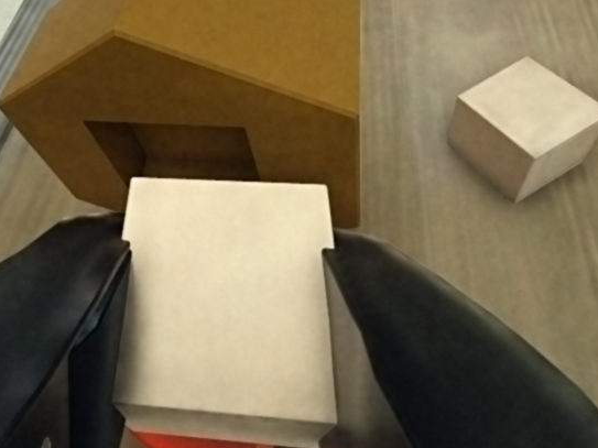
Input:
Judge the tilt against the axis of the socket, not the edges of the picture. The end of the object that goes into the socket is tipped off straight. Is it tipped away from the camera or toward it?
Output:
away
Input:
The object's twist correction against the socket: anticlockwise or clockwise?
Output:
The twist correction is anticlockwise.
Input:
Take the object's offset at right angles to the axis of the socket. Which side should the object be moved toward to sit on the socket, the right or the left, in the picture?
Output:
left
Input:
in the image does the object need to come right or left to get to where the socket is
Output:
left
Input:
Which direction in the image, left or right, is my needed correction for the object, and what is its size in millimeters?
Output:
Left, 10.3 mm
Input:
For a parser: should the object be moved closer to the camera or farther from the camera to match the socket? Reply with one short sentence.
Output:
It should be moved farther from the camera.
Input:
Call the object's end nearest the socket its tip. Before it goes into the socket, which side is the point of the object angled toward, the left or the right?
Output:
It's angled toward the left.
